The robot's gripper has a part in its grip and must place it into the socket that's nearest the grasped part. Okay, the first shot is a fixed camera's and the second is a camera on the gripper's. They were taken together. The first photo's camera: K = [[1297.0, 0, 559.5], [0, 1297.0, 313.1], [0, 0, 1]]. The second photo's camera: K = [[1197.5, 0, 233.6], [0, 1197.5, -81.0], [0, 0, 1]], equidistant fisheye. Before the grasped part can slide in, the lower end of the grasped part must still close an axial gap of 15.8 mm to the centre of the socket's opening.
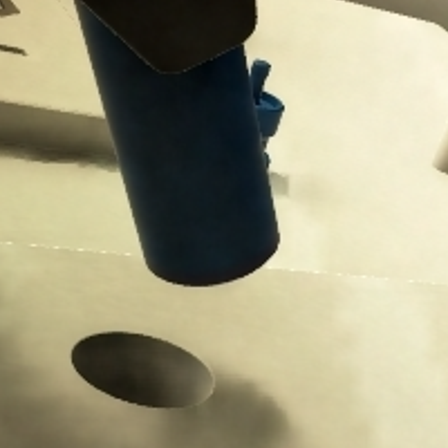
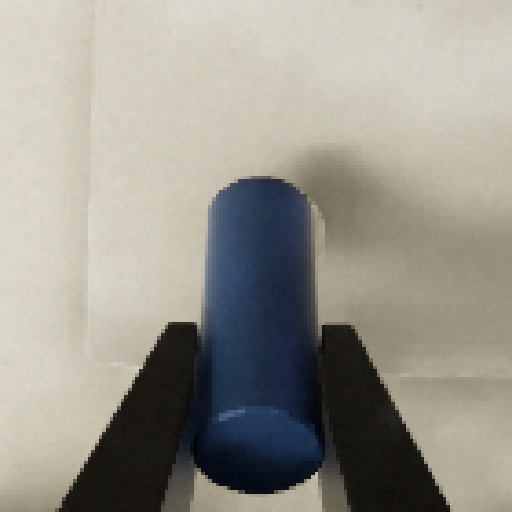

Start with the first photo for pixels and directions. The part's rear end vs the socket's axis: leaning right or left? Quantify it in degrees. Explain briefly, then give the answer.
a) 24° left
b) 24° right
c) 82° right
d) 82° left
Leading end at (213, 248)
20 mm back along its center line: (179, 102)
If it were straight, that would be at (260, 96)
The difference has a component of 75.5 px left
At about 9.23 px/mm, that's 75.5 / 9.23 = 8.2 mm
Its rear end leans asin(8.2 / 20) = 24° that way, so its leading end points right
So: a
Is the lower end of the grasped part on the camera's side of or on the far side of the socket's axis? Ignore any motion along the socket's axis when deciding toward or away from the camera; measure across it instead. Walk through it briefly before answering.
Leading end at (213, 248), socket at (144, 368)
Gap along the axis ≈ 15.8 mm
Pushed straight in, it lands at (178, 359)
Its miss has a component of 17.5 px away from the camera
Scale that way ≈ 3.96 px/mm
Offset = 17.5 / 3.96 = 4.4 mm
So: Far side
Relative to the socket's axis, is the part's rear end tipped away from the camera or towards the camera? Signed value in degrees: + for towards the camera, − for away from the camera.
+14
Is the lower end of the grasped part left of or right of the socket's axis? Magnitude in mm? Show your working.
Leading end at (213, 248), socket at (144, 368)
Gap along the axis ≈ 15.8 mm
Pushed straight in, it lands at (178, 359)
Its miss has a component of 30.1 px right
Scale that way ≈ 8.44 px/mm
Offset = 30.1 / 8.44 = 3.6 mm
So: 3.6 mm right
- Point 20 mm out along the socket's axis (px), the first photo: (188, 222)
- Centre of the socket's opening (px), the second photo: (273, 233)
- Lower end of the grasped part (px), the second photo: (260, 217)
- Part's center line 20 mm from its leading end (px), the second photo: (259, 301)
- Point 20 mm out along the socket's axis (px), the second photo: (274, 255)
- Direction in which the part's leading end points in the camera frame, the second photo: [0.02, -0.38, 0.93]
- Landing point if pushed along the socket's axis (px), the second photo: (260, 202)
